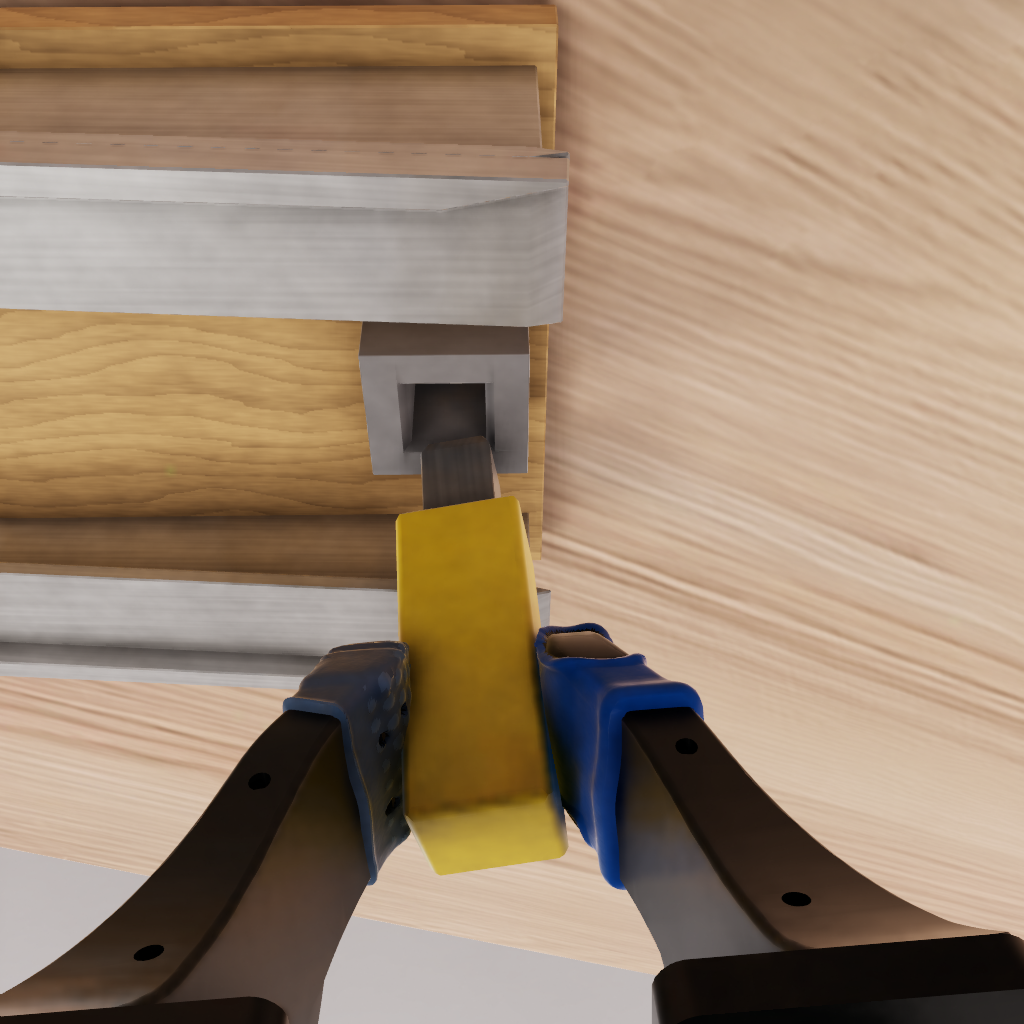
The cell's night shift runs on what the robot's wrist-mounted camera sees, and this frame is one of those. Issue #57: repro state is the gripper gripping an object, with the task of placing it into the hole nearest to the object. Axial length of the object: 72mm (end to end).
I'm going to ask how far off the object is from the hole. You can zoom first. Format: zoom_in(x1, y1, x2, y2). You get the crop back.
zoom_in(290, 320, 630, 660)
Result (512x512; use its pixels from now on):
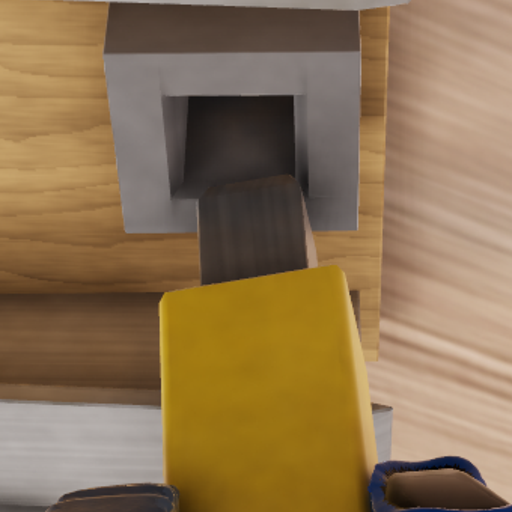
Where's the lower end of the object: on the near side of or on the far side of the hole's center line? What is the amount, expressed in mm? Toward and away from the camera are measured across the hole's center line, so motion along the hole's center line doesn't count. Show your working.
Leading end at (256, 207), hole at (237, 148)
Gap along the axis ≈ 1.4 mm
Pushed straight in, it lands at (256, 199)
Its miss has a component of 51.0 px to the far side
Scale that way ≈ 6.24 px/mm
Offset = 51.0 / 6.24 = 8.2 mm
Answer: 8.2 mm to the far side
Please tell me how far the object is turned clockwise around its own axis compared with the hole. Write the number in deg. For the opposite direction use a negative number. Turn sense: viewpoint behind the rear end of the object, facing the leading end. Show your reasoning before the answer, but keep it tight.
Across its leading end, its midline runs from (210, 215) to (301, 200)
Matched to the hole, that would run from (209, 210) to (301, 205)
So it's rolled about 9° counterclockwise
Answer: -9
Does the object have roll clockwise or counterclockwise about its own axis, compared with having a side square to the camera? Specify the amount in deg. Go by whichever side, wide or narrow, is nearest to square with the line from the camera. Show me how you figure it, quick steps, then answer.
Across its leading end, its midline runs from (210, 215) to (301, 200)
Square to the camera, that would run from (209, 211) to (301, 204)
So it's rolled about 8° counterclockwise
Answer: 8 degrees counterclockwise
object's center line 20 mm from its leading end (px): (266, 338)
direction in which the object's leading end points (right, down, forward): [-0.09, -0.75, 0.66]
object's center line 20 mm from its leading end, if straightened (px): (253, 337)
